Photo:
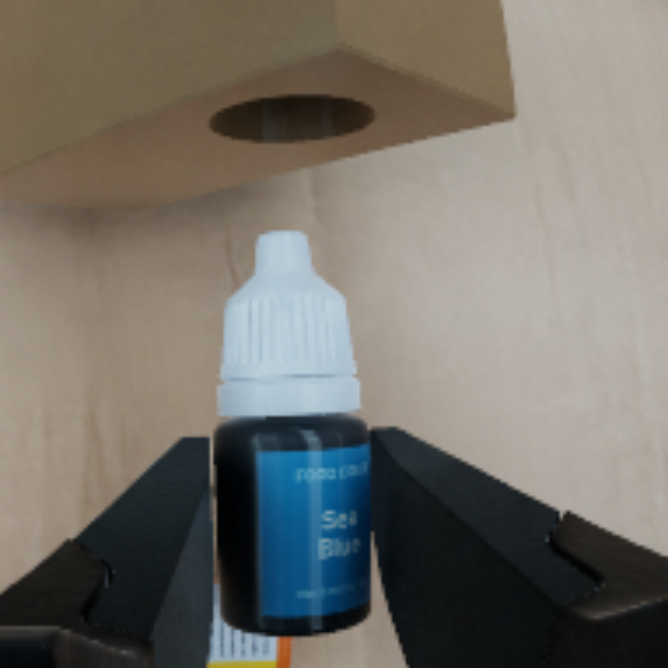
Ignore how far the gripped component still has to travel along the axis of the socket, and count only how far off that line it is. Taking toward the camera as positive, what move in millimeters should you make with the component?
-3.3 mm
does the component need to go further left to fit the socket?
no
